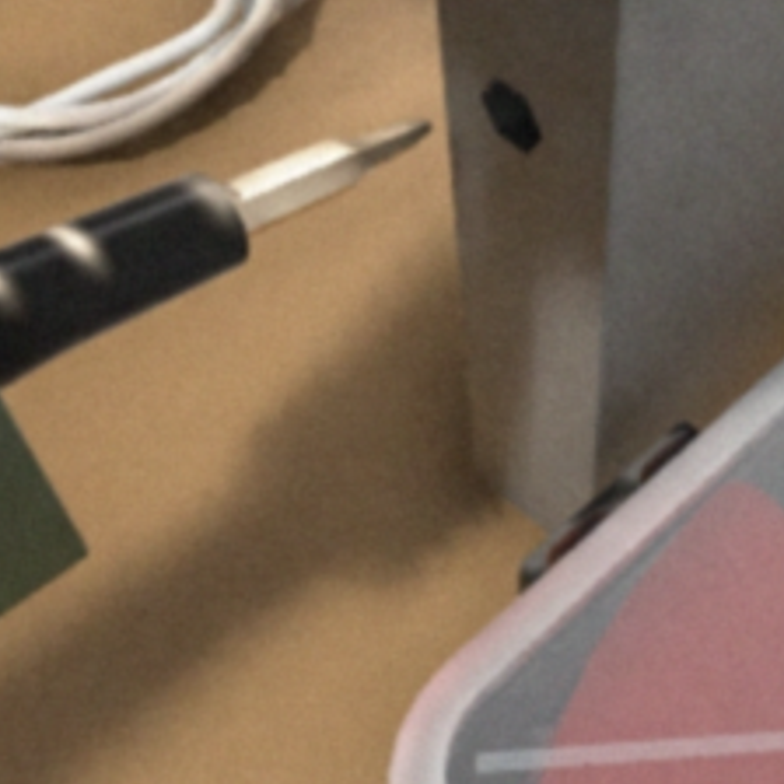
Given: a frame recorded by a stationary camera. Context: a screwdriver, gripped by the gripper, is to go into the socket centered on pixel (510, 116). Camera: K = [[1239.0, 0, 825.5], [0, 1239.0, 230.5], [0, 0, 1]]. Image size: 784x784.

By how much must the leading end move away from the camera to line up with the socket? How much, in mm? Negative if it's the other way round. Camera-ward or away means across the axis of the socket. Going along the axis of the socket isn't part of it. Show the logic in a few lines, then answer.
Leading end at (428, 125), socket at (510, 116)
Gap along the axis ≈ 2.6 mm
Pushed straight in, it lands at (454, 109)
Its miss has a component of 41.9 px away from the camera
Scale that way ≈ 6.19 px/mm
Offset = 41.9 / 6.19 = 6.8 mm
So: -6.8
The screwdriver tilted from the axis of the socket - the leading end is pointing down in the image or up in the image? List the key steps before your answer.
Leading end at (428, 125)
20 mm back along its center line: (194, 229)
If it were straight, that would be at (202, 269)
The difference has a component of 37.3 px up in the image
At about 15.37 px/mm, that's 37.3 / 15.37 = 2.4 mm
Its back end leans asin(2.4 / 20) = 7° that way, so its leading end points down in the image
So: down
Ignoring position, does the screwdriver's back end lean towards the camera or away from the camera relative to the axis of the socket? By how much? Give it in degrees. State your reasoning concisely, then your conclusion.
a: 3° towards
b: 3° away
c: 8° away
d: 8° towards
If it were straight, the screwdriver would be seen about 64° from end-on
It's seen about 56° from end-on
Its back end leans 64 - 56 = 8° towards the camera, so its leading end points away from the camera
So: d
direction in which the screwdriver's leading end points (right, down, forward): [0.54, -0.41, 0.73]
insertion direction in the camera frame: [0.58, -0.55, 0.60]
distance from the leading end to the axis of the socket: 7.3 mm
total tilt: 11°
